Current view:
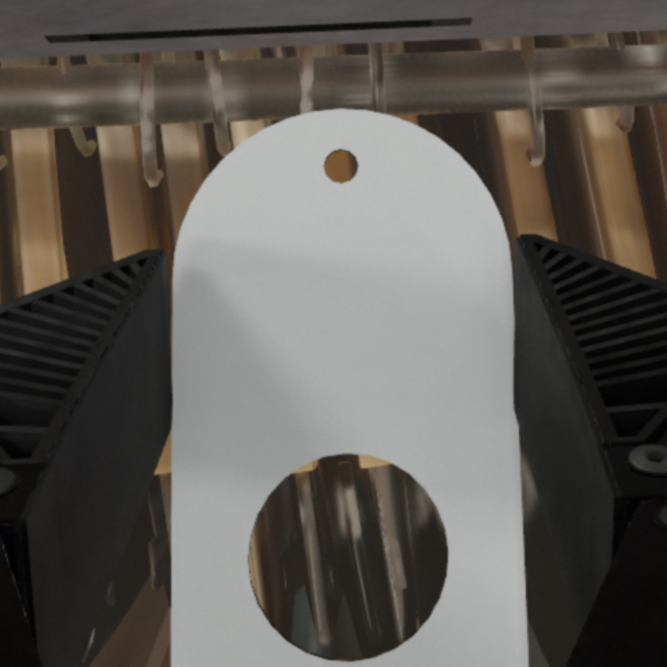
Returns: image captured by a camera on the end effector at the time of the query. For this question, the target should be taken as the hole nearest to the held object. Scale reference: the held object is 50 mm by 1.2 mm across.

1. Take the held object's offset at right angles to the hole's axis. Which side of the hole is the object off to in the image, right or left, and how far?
Right, 11.4 mm

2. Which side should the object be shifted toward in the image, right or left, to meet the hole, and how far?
Left, 11.4 mm

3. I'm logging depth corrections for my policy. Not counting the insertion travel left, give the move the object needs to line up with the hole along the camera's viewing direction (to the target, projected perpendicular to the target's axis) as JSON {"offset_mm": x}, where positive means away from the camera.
{"offset_mm": -2.3}

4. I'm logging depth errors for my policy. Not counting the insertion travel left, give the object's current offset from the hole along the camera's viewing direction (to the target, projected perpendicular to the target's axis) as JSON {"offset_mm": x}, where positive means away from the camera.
{"offset_mm": 2.3}

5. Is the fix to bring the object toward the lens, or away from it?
Toward the lens, 2.3 mm.

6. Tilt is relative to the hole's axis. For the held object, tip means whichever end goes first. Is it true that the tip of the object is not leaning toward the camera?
No

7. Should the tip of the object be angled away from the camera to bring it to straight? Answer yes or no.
yes
